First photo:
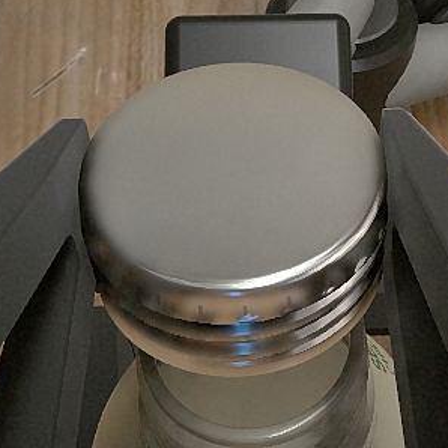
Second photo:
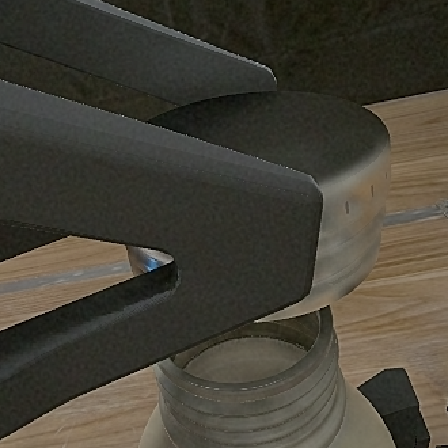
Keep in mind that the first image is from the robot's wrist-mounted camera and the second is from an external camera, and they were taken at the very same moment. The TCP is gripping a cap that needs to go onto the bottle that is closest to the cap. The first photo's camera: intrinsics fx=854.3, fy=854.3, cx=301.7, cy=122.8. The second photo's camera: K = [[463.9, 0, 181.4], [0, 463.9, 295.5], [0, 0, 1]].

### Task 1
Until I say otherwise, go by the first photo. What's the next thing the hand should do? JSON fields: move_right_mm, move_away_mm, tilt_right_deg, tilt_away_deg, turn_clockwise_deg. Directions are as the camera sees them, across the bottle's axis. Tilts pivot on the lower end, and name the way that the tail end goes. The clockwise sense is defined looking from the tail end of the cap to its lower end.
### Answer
{"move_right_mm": 0.5, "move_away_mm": -3.8, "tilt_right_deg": 0, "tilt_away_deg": -3, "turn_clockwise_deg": 0}
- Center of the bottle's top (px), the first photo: [251, 328]
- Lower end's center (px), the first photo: [240, 245]
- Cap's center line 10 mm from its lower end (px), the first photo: [236, 197]
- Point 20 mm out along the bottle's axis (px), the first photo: [245, 253]
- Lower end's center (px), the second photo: [248, 238]
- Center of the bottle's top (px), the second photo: [237, 317]
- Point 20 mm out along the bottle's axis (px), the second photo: [222, 224]
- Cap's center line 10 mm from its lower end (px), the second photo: [245, 181]
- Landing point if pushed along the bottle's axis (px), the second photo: [257, 312]
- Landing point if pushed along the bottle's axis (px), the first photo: [246, 305]
